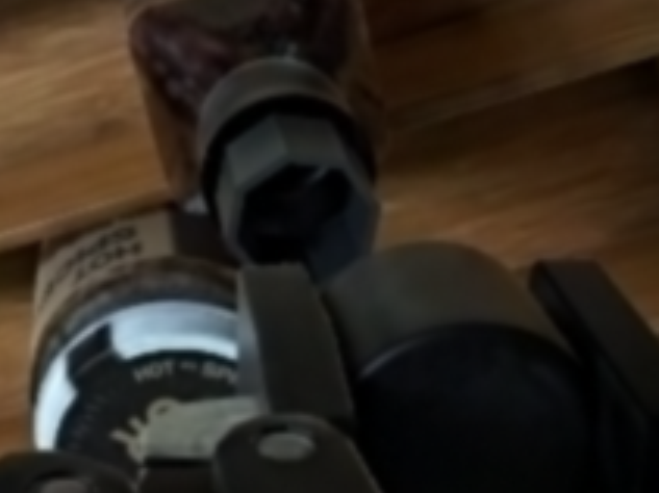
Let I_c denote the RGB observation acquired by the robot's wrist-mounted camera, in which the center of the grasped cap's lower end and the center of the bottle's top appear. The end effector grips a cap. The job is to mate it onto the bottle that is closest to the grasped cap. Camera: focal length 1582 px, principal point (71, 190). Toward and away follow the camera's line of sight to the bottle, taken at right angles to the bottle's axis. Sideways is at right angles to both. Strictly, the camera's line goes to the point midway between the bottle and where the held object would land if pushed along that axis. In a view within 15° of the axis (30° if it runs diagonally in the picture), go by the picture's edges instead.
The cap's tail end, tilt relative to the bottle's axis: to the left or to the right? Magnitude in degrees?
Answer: 1° right
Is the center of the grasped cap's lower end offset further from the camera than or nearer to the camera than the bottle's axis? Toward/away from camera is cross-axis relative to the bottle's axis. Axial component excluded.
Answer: Nearer
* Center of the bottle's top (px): (303, 224)
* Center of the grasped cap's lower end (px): (420, 350)
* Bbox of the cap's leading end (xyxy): [299, 240, 541, 454]
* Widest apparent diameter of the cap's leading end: 245 px
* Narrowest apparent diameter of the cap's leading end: 211 px
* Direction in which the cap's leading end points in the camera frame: [-0.01, -0.38, 0.93]
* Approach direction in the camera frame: [0.00, -0.39, 0.92]
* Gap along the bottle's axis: 48.6 mm
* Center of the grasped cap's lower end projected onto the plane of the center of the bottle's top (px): (347, 178)
